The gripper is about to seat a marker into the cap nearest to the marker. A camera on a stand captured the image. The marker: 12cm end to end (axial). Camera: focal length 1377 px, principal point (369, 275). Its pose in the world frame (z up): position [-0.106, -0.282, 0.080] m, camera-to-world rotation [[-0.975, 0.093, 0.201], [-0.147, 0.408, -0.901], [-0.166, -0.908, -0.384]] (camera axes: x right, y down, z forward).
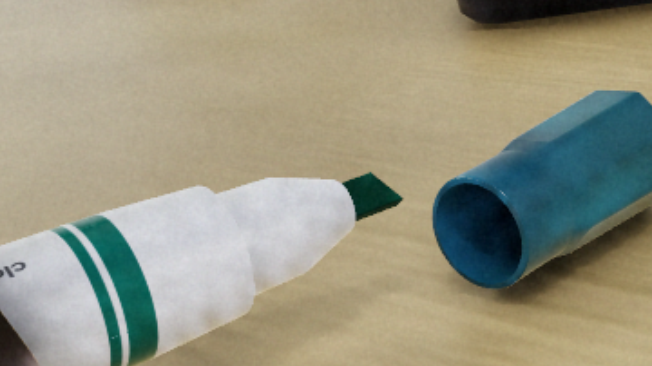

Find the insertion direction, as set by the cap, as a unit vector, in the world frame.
[-0.55, -0.84, -0.01]
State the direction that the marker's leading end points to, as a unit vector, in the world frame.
[-0.73, -0.68, -0.01]
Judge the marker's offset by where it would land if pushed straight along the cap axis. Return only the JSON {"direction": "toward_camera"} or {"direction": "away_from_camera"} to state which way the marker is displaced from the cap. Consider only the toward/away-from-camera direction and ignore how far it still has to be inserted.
{"direction": "away_from_camera"}
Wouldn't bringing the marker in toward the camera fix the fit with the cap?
Yes
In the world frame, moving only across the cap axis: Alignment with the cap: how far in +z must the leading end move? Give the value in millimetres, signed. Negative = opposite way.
-5.1
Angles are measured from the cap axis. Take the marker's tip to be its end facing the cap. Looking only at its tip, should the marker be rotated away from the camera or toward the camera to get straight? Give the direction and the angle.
Away from the camera, 12°
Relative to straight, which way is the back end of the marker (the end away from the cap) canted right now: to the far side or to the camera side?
Far side
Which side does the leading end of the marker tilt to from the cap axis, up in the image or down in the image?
Down
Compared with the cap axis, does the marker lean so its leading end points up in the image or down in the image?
Down
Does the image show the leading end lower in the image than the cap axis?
No
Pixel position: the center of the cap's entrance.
(477, 234)
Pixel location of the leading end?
(394, 192)
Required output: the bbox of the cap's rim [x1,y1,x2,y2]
[436, 183, 521, 283]
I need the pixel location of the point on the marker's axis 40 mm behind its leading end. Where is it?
(99, 305)
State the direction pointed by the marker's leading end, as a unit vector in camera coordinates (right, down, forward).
[0.81, -0.33, 0.47]
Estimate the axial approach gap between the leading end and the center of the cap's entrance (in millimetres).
2.6 mm
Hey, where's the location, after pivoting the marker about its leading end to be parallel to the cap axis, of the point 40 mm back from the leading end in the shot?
(145, 324)
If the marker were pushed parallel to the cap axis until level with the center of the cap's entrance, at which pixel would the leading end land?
(408, 185)
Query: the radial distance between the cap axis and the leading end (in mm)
11.3 mm
